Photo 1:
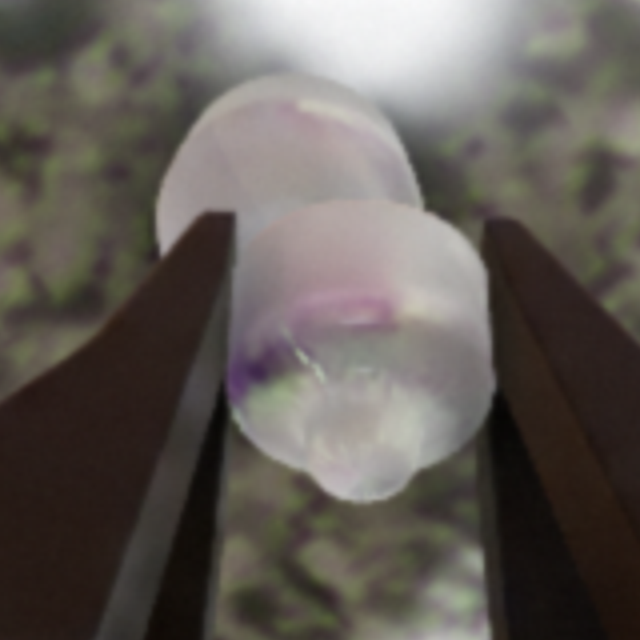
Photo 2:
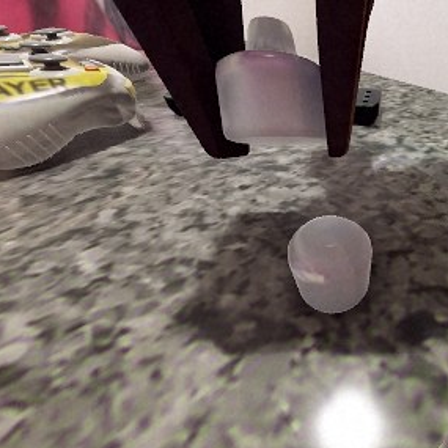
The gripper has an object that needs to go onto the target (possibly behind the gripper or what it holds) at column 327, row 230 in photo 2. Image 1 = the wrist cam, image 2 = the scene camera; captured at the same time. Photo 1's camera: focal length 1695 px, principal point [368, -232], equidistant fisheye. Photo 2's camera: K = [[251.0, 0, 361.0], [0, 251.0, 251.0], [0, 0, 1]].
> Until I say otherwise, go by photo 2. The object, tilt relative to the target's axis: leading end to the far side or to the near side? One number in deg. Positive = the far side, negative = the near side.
-27
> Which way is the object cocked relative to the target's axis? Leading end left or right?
left
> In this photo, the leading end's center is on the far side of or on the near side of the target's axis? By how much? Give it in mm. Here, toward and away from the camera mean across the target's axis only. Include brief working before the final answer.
Photo 2: leading end at [282, 141], target at [327, 230]
Photo 1: leading end at [358, 290], target at [287, 249]
Let g be the gap along the axis, d the offset away from photo 2's camera, and s the offset to the right in photo 2
s ≈ -7.8 mm
In photo 2 it looks 20.5 mm out along the axis: 0.75 g + 0.66 d + 0.04 s = 20.5
In photo 1 it looks 3.1 mm out along the axis: 0.28 g + 0.92 d + 0.27 s = 3.1
Solving: g = 31.1 mm, d = -3.8 mm
So: 3.8 mm to the near side
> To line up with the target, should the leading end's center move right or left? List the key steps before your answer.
Leading end at [282, 141], target at [327, 230]
Gap along the axis ≈ 31.1 mm
Pushed straight on, it lands at [304, 241]
Its miss has a component of 24.6 px left
Scale that way ≈ 3.17 px/mm
Offset = 24.6 / 3.17 = 7.8 mm
So: right
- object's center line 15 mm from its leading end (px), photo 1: [361, 419]
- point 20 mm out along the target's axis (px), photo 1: [282, 307]
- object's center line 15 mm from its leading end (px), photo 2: [273, 61]
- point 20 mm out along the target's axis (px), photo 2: [320, 174]
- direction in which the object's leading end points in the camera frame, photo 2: [0.02, 0.94, 0.33]
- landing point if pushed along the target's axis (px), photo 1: [353, 202]
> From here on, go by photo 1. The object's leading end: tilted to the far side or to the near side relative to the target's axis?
near side
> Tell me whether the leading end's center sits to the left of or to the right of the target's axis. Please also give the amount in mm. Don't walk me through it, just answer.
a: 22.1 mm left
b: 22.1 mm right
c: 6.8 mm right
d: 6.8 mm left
c
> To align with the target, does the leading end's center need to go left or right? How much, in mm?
6.8 mm left
